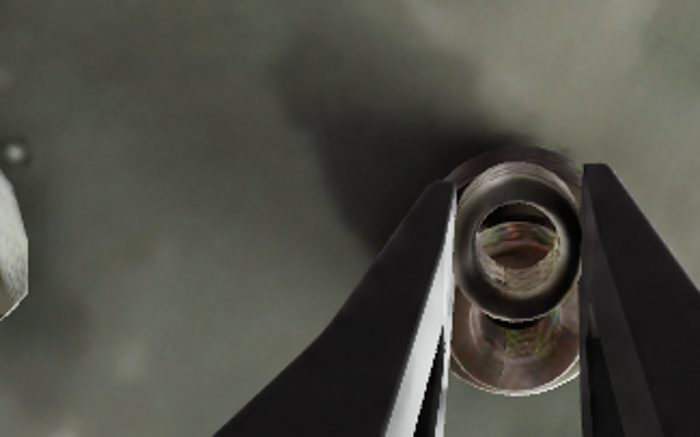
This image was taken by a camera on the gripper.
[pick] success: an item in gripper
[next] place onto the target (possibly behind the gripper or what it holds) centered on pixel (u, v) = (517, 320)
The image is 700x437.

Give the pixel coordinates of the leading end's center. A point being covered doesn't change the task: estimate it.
[517, 227]
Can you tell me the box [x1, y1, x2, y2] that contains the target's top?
[442, 246, 591, 396]
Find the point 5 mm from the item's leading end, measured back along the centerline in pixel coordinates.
[517, 239]
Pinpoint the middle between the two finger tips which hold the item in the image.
[518, 212]
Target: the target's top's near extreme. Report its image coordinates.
[517, 244]
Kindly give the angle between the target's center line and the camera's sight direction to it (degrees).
28°
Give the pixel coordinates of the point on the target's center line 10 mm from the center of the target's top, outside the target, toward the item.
[517, 367]
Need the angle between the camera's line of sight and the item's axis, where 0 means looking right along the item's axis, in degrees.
15°
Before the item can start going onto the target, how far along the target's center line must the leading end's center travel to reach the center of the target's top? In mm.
2 mm
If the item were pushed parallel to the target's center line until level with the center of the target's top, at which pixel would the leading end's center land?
[517, 218]
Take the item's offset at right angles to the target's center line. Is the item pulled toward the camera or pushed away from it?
pulled
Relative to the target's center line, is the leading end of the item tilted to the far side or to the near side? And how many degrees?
Far side, 8°
